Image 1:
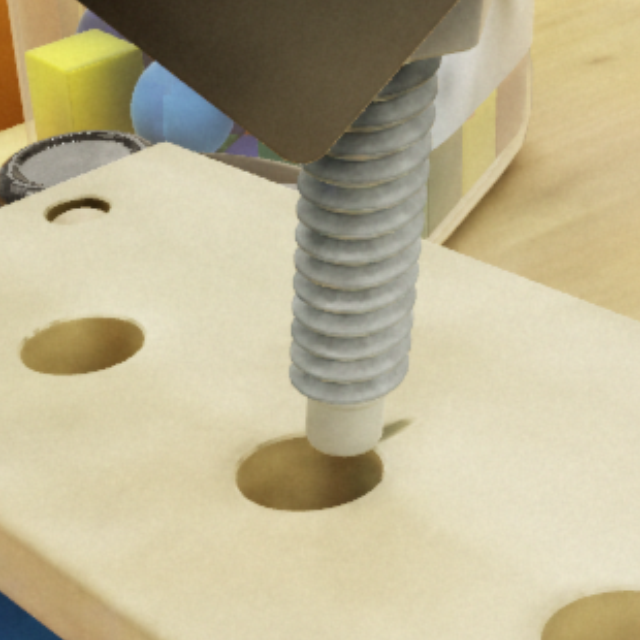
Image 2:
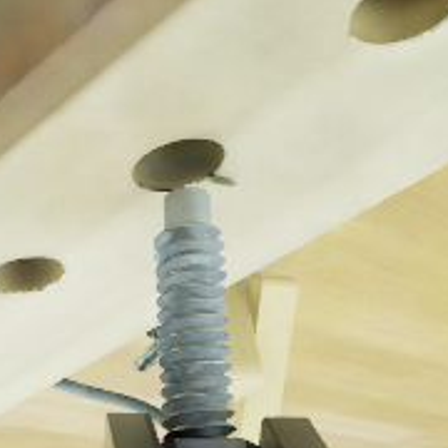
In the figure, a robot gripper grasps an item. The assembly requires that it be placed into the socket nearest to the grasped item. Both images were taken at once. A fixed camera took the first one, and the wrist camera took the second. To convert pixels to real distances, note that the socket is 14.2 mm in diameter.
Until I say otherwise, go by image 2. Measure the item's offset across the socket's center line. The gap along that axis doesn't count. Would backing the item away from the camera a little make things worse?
Yes
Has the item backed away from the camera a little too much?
Yes
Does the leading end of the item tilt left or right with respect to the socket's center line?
Right
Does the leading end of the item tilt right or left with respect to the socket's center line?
Right
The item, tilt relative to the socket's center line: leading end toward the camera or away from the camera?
Toward
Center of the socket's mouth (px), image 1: (308, 470)
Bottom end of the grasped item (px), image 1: (343, 435)
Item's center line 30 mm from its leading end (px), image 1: (365, 144)
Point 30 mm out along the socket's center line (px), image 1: (293, 168)
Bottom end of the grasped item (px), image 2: (186, 195)
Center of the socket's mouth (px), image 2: (179, 165)
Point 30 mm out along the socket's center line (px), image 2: (217, 340)
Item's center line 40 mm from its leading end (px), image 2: (199, 443)
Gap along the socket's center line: 3.4 mm
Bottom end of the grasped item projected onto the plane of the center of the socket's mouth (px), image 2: (182, 176)
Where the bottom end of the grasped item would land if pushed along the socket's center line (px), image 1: (344, 466)
